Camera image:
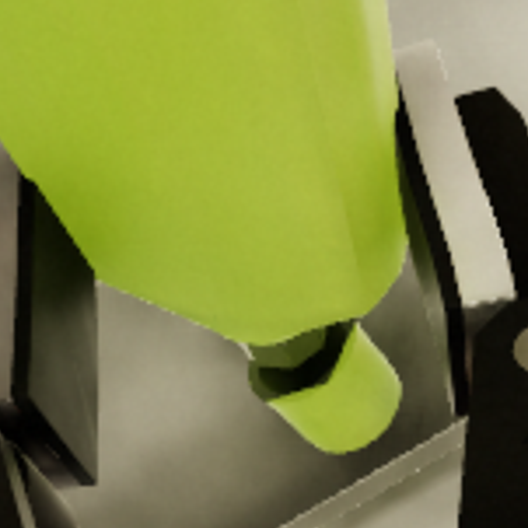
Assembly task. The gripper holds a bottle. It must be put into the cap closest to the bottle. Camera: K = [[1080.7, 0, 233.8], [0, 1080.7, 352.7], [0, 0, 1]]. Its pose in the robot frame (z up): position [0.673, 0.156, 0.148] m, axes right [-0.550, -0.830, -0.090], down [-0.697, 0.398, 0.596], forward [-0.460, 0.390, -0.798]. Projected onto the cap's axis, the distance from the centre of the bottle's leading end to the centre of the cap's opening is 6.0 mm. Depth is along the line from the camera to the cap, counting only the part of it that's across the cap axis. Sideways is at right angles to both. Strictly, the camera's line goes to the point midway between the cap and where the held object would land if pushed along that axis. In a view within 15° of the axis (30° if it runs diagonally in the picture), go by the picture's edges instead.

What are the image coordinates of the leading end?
[282, 326]
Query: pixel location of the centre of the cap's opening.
[300, 350]
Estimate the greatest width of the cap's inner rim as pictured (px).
104 px
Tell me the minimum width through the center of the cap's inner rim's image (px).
67 px
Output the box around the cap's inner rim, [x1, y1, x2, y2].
[257, 308, 346, 394]
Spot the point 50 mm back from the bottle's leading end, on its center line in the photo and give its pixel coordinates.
[205, 129]
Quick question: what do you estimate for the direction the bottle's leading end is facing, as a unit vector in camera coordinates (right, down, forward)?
[0.21, 0.41, 0.89]
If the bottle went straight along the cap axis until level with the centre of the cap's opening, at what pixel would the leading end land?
[302, 348]
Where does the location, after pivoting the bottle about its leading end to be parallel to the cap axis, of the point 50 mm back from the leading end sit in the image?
[67, 93]
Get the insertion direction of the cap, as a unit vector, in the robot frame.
[-0.98, 0.00, -0.21]
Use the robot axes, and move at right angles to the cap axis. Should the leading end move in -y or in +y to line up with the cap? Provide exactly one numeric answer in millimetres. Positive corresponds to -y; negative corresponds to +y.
0
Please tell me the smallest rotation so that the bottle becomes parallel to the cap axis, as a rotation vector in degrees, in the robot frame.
[-4, 18, 20]
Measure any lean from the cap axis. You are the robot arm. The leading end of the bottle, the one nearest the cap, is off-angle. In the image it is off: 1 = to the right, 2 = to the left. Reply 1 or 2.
2
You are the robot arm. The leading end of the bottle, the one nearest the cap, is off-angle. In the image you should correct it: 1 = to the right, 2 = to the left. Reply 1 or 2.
1
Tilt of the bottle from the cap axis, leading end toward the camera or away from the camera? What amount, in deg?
Away, 25 degrees
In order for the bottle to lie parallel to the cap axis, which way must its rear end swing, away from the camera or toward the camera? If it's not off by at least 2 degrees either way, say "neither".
Away
